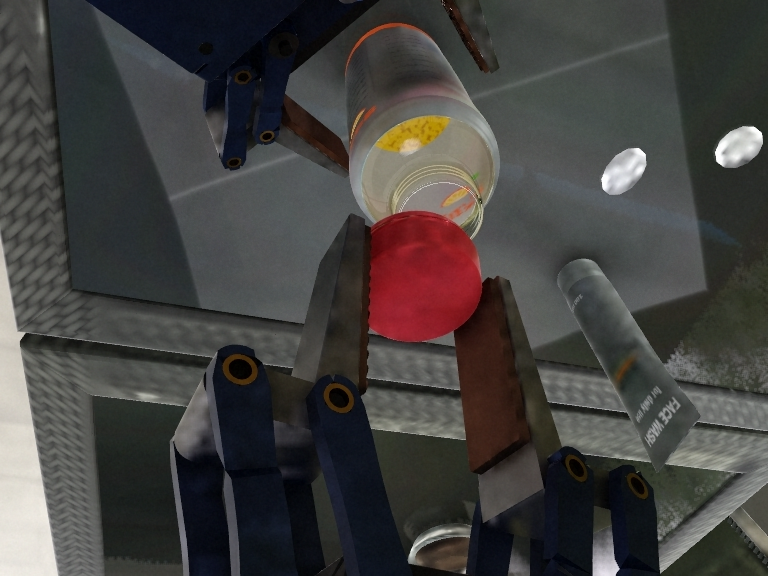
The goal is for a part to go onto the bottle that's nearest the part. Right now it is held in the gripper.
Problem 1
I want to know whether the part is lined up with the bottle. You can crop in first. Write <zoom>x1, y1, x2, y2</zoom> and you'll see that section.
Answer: <zoom>260, 120, 520, 380</zoom>
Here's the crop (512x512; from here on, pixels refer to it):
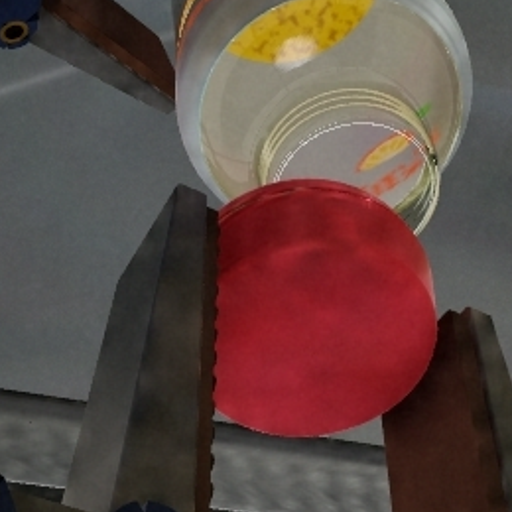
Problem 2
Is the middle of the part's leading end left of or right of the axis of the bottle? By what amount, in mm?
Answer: Left, 12 mm
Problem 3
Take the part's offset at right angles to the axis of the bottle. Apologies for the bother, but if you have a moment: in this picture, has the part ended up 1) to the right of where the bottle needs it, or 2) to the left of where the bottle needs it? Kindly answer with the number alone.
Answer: 2
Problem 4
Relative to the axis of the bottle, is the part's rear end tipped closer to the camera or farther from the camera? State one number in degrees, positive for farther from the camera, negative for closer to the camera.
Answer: 1
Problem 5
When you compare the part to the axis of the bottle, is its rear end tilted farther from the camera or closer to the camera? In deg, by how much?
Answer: Farther, 1 degree
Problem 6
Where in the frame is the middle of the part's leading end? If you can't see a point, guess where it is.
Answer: [299, 277]
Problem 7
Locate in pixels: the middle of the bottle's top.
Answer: [354, 196]
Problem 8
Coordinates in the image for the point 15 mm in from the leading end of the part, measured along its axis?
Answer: [309, 337]
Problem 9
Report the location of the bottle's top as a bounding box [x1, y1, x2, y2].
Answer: [268, 117, 439, 268]
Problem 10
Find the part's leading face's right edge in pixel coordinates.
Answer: [415, 248]
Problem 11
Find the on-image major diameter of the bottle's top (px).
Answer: 173 px
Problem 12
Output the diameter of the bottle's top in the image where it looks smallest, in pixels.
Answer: 146 px
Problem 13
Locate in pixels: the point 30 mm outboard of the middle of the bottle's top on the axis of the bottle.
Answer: [385, 297]
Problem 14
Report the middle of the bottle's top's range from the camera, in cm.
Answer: 18.3 cm
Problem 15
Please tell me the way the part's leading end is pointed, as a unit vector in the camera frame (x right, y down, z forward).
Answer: [-0.06, -0.62, 0.78]
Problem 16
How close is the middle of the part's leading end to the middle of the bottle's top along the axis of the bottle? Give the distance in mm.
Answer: 21 mm
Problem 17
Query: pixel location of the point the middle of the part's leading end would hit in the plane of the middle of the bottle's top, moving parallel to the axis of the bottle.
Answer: [285, 210]
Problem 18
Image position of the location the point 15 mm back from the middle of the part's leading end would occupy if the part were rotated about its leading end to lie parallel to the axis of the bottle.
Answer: [311, 335]
